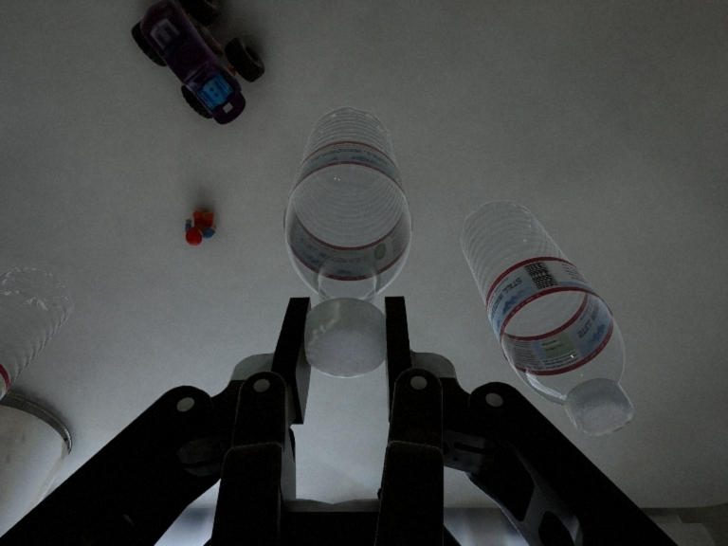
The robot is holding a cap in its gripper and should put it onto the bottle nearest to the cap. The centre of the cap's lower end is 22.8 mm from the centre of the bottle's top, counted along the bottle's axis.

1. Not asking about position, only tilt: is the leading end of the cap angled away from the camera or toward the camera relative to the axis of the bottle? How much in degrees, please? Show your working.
Leading end at [346, 327]
10 mm back along its center line: [345, 349]
If it were straight, that would be at [345, 346]
The difference has a component of 3.0 px away from the camera
At about 2.35 px/mm, that's 3.0 / 2.35 = 1.3 mm
Its back end leans asin(1.3 / 10) = 7° that way, so its leading end points toward the camera
Answer: toward, 7°
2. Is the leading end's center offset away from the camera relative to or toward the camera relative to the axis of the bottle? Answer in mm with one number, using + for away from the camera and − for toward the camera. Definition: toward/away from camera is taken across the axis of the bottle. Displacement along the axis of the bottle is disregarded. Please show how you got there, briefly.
Leading end at [346, 327], bottle at [346, 294]
Gap along the axis ≈ 22.8 mm
Pushed straight on, it lands at [347, 289]
Its miss has a component of 5.5 px toward the camera
Scale that way ≈ 2.13 px/mm
Offset = 5.5 / 2.13 = 2.6 mm
Answer: -2.6
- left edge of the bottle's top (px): [317, 293]
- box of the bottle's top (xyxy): [318, 270, 375, 317]
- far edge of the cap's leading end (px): [345, 354]
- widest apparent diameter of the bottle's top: 58 px
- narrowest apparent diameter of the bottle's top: 47 px
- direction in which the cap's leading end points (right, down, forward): [0.00, -0.64, 0.77]
